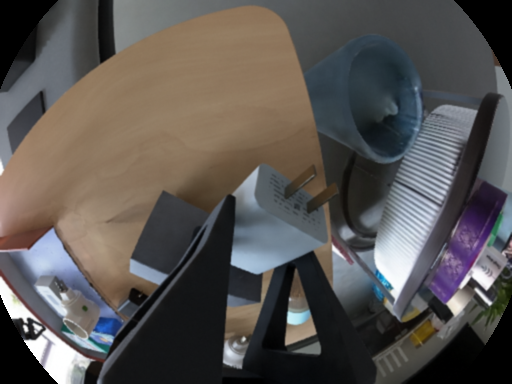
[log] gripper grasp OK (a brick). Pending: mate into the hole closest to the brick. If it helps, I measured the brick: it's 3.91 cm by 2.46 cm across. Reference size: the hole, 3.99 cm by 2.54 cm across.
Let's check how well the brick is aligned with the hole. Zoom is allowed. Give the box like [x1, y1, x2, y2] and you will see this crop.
[140, 130, 350, 340]
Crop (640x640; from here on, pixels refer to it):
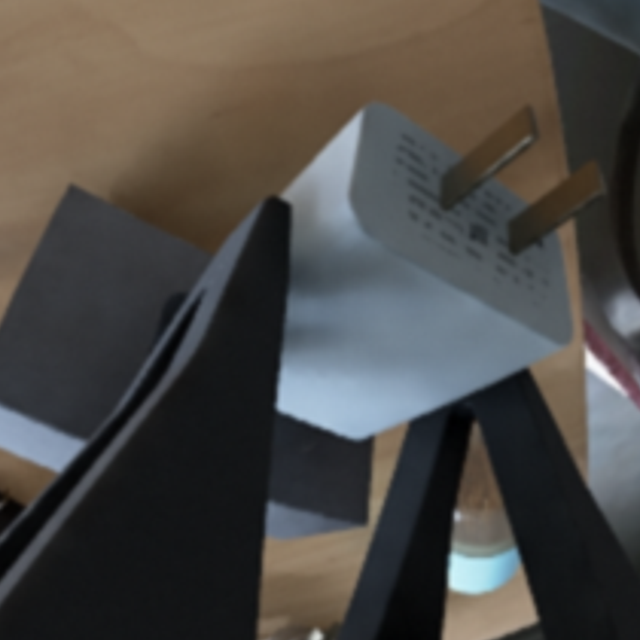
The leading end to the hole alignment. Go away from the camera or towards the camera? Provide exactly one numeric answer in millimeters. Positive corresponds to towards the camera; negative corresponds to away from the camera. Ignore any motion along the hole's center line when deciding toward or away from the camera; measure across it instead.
0.5
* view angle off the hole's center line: 32°
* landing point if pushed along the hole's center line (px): (249, 381)
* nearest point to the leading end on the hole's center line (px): (282, 345)
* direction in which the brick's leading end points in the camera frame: [-0.58, 0.54, 0.61]
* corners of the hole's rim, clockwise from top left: (170, 285), (328, 353), (315, 456), (137, 394)
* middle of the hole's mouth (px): (242, 373)
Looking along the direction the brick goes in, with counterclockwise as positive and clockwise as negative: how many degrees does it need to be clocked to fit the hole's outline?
3°
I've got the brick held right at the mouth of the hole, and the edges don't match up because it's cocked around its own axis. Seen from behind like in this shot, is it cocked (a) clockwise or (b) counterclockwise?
a
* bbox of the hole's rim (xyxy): [137, 285, 328, 456]
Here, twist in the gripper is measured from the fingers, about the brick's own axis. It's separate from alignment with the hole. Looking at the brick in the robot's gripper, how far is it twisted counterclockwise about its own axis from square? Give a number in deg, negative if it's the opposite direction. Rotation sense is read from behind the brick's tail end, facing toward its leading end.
-1
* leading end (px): (291, 353)
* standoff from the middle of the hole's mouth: 17.5 mm
